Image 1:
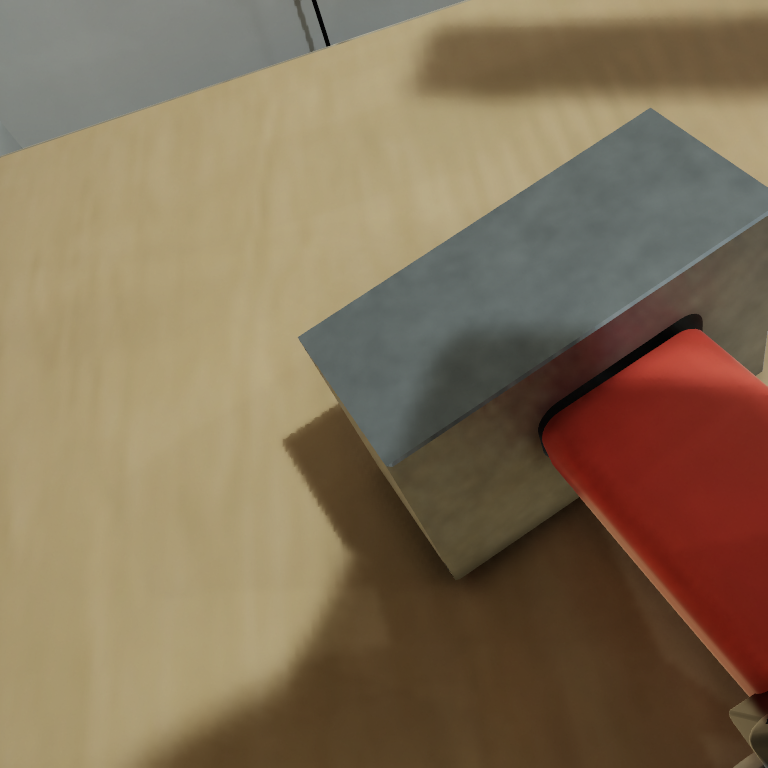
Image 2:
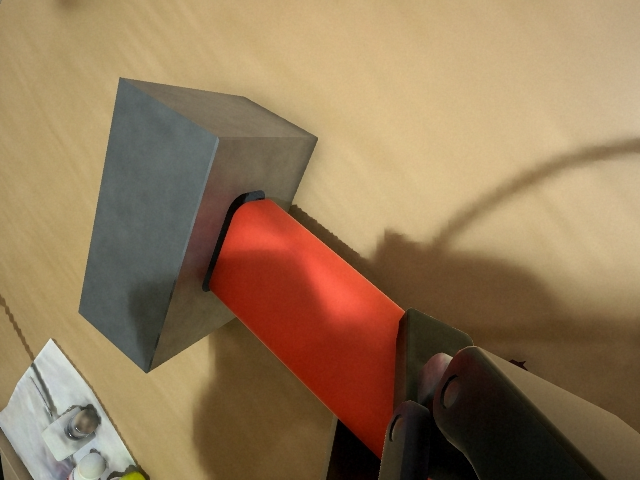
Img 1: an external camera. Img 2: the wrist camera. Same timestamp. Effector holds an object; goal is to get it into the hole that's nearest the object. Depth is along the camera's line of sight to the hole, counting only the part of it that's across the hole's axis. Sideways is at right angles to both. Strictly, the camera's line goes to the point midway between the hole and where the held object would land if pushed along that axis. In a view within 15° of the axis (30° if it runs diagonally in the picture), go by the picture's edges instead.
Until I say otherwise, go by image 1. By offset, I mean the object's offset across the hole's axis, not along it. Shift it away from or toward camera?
Toward
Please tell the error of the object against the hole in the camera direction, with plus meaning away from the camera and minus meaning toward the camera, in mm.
+1.4 mm
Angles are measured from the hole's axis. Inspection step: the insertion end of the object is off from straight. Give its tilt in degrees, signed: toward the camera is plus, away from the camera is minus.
-9°
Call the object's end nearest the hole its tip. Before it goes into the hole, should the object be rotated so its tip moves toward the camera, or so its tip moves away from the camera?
It should be rotated so its tip moves toward the camera.
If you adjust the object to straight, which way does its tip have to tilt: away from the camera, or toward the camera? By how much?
Toward the camera, 9 degrees
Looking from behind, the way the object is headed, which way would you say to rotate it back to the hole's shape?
Clockwise.
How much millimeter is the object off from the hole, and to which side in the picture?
1.3 mm to the left
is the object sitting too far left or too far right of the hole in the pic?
too far left
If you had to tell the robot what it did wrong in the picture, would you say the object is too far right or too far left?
I'd say it's too far left.
